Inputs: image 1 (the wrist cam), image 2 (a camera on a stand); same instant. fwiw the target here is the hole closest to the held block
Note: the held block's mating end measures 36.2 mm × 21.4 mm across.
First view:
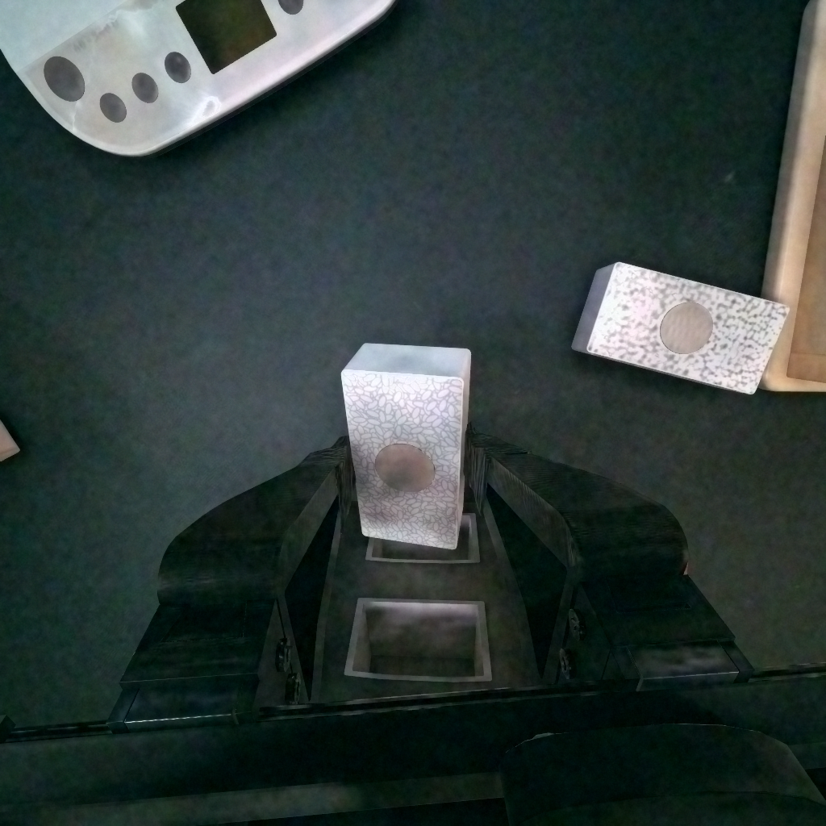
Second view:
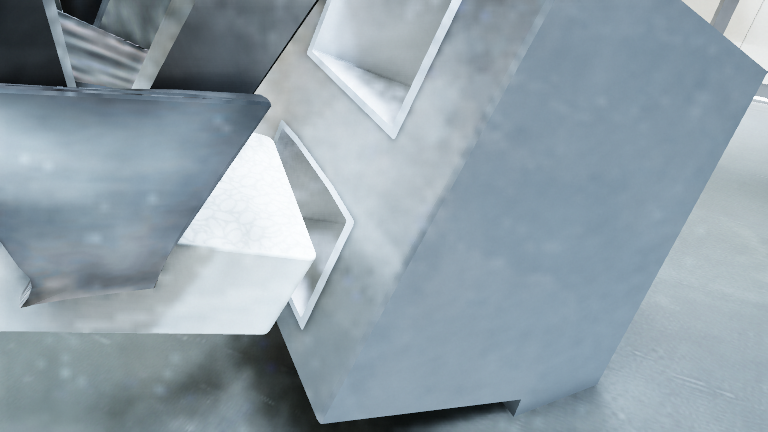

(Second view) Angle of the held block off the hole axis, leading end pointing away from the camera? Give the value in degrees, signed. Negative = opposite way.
1

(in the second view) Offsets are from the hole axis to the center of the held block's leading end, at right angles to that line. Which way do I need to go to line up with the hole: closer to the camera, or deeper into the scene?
Deeper into the scene.

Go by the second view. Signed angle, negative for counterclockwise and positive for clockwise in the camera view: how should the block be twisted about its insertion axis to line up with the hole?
-9°

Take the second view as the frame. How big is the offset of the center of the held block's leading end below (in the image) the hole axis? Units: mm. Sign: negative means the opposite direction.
3.9

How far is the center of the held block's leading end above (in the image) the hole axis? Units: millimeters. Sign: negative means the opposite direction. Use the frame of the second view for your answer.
-3.9

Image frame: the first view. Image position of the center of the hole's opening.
(423, 535)

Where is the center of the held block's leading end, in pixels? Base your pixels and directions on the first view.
(414, 522)

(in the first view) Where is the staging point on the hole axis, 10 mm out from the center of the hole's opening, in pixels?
(422, 517)

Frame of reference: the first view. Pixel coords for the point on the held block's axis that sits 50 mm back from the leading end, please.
(409, 414)

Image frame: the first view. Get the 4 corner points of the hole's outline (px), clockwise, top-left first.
(378, 513), (470, 515), (474, 561), (371, 558)

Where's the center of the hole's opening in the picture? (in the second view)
(291, 213)

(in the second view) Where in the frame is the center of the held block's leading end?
(272, 229)

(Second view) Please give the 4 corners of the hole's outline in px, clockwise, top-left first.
(283, 125), (348, 217), (300, 317), (250, 210)

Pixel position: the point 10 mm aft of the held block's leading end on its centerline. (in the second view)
(224, 223)

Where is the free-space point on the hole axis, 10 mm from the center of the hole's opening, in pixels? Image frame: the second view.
(245, 206)

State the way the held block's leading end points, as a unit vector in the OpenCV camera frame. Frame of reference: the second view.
[0.79, 0.15, 0.60]

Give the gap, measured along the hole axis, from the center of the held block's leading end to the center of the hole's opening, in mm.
4.5 mm

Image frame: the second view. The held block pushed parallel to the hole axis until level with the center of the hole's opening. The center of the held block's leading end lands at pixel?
(292, 232)

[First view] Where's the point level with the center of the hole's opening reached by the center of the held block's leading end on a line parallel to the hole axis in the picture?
(414, 531)

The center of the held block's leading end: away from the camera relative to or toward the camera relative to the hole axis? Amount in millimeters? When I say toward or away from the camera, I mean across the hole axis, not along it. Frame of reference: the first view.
away, 2.6 mm

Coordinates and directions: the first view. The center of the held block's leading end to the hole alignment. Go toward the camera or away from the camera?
toward
